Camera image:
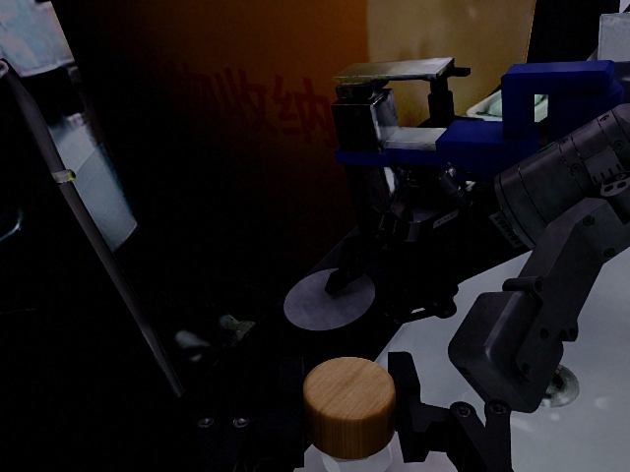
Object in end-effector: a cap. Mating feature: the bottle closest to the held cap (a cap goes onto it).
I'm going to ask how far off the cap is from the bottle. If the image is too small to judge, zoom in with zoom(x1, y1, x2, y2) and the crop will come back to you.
zoom(260, 332, 400, 472)
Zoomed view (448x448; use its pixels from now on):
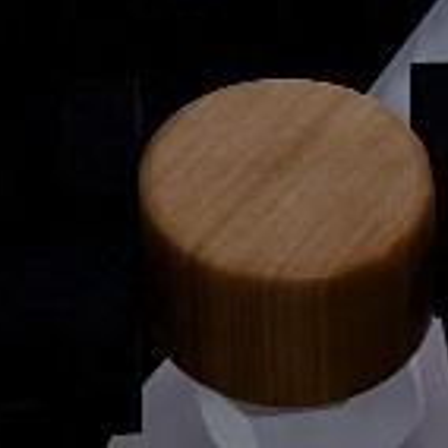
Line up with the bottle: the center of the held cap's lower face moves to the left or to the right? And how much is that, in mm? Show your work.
Leading end at (288, 293), bottle at (291, 313)
Gap along the axis ≈ 3.5 mm
Pushed straight on, it lands at (294, 314)
Its miss has a component of 2.5 px to the right
Scale that way ≈ 9.58 px/mm
Offset = 2.5 / 9.58 = 0.3 mm
Final answer: left, 0.3 mm
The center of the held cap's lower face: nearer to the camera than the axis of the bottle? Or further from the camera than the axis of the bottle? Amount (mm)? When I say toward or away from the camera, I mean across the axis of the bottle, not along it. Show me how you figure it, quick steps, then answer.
Leading end at (288, 293), bottle at (291, 313)
Gap along the axis ≈ 3.5 mm
Pushed straight on, it lands at (294, 314)
Its miss has a component of 2.2 px nearer to the camera
Scale that way ≈ 8.16 px/mm
Offset = 2.2 / 8.16 = 0.3 mm
Final answer: nearer, 0.3 mm
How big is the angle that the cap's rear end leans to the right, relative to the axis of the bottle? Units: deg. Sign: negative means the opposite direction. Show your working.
Leading end at (288, 293)
10 mm back along its center line: (285, 218)
If it were straight, that would be at (268, 231)
The difference has a component of 20.4 px to the right
At about 9.97 px/mm, that's 20.4 / 9.97 = 2.0 mm
Its rear end leans asin(2.0 / 10) = 12° that way, so its leading end points to the left
Final answer: 12
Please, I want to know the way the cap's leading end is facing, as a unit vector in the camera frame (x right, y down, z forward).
[0.05, 0.91, 0.41]
